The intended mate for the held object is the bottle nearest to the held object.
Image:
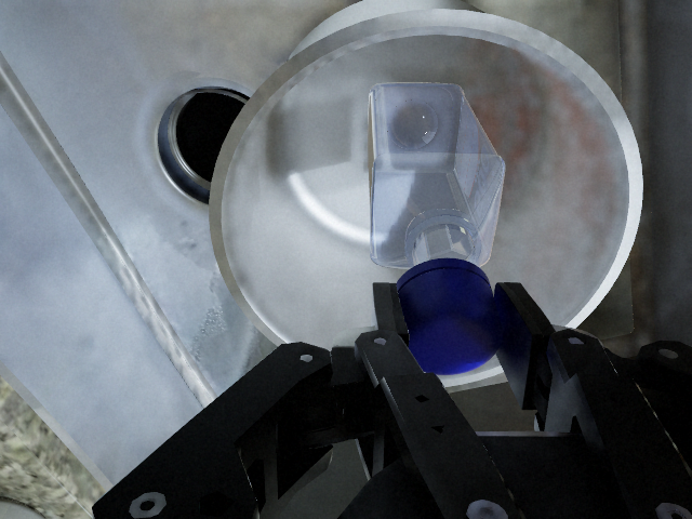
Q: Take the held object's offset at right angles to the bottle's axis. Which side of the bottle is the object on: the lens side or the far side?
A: the lens side
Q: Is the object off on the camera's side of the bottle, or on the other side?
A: the camera's side
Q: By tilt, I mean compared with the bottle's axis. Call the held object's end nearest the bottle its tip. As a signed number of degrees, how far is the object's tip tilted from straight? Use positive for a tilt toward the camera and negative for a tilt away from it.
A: +8.4°
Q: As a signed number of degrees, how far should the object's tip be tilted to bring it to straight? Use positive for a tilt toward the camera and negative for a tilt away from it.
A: -8.4°
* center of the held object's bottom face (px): [440, 294]
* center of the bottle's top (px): [449, 276]
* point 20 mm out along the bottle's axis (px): [457, 308]
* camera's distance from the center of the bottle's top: 21.4 cm
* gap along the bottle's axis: 32.1 mm
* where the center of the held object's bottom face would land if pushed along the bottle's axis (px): [430, 243]
